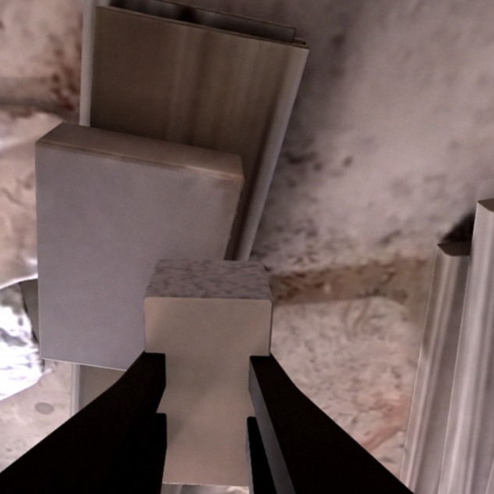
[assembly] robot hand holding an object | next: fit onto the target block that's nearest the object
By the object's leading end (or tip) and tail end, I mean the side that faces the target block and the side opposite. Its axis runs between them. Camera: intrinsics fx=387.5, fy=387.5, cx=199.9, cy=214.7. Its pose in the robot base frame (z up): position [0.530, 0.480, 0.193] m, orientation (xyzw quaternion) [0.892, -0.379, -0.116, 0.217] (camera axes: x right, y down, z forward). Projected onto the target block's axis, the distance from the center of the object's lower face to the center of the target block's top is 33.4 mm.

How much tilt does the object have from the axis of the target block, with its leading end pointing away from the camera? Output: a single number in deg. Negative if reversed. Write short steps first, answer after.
If it were straight, the object would be seen about 47° from end-on
It's seen about 37° from end-on
Its tail end leans 47 - 37 = 10° towards the camera, so its leading end points away from the camera
=> 10

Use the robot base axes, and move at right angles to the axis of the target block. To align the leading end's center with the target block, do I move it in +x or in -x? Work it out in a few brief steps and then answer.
Move right ≈ -30.8 mm, along [0.54, -0.84, 0.00]
Move away from the camera ≈ 8.7 mm, along [-0.84, -0.54, 0.00]
x: -30.8 × 0.54 + 8.7 × -0.84 = -23.9 mm
=> -x

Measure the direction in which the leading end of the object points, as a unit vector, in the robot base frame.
[-0.13, -0.13, -0.98]

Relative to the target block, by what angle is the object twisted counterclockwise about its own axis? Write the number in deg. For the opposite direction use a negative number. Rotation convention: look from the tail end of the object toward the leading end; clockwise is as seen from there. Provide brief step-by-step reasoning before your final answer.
Across its leading end, its midline runs from (158, 347) to (258, 350)
Matched to the target block, that would run from (158, 339) to (257, 358)
So it's rolled about 11° counterclockwise
=> 11

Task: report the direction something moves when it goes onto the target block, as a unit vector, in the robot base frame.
[0.00, 0.00, -1.00]

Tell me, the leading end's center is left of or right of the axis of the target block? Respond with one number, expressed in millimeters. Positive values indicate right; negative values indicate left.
30.8

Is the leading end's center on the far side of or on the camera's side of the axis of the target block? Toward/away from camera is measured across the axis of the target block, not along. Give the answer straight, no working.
Camera's side

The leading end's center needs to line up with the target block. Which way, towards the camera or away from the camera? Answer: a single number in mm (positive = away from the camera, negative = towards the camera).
8.7

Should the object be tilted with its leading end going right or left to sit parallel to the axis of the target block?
Left

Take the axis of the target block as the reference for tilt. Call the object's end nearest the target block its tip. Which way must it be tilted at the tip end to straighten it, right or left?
left
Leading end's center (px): (208, 349)
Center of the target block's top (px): (126, 283)
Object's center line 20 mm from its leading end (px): (206, 399)
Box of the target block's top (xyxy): [32, 140, 246, 384]
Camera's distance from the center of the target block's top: 15.2 cm
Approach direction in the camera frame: [0.04, -0.48, 0.88]
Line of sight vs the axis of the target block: 40°
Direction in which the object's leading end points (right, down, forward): [0.04, -0.30, 0.95]
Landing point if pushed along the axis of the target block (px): (210, 279)
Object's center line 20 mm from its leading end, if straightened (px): (206, 410)
